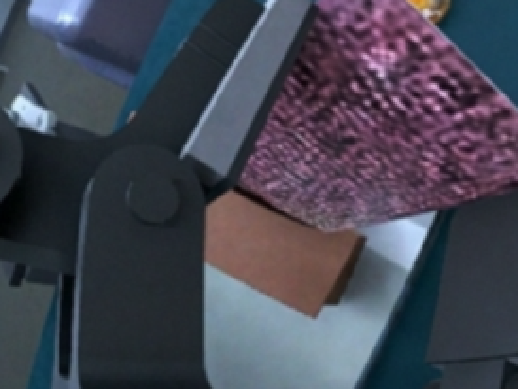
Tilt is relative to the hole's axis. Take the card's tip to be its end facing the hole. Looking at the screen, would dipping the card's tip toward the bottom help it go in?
No

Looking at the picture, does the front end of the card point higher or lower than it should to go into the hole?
lower

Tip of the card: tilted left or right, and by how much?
Left by 24°

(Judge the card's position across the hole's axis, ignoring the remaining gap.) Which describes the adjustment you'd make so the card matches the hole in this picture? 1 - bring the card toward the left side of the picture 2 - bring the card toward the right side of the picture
1

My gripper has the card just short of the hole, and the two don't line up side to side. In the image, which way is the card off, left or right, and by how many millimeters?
Right, 1.5 mm

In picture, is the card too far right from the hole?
Yes
